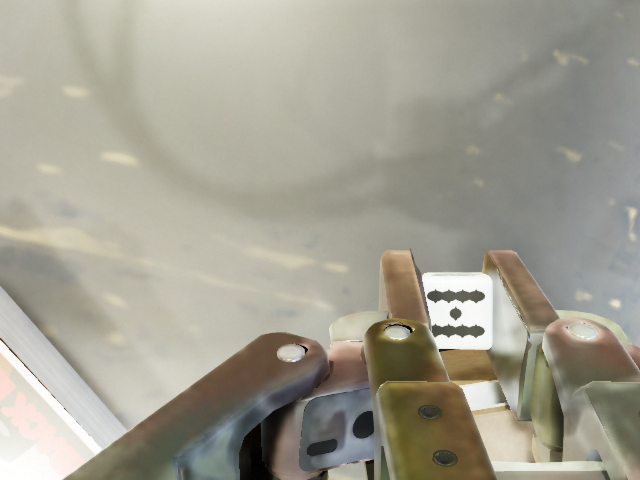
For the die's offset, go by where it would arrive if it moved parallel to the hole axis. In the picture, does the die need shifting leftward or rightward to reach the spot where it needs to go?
It needs shifting rightward.
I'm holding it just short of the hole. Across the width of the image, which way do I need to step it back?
To the right.
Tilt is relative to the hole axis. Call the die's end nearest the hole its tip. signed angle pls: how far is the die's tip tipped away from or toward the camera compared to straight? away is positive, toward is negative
-2°
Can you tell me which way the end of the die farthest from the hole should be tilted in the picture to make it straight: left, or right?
Left
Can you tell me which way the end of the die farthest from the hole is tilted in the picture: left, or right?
Right
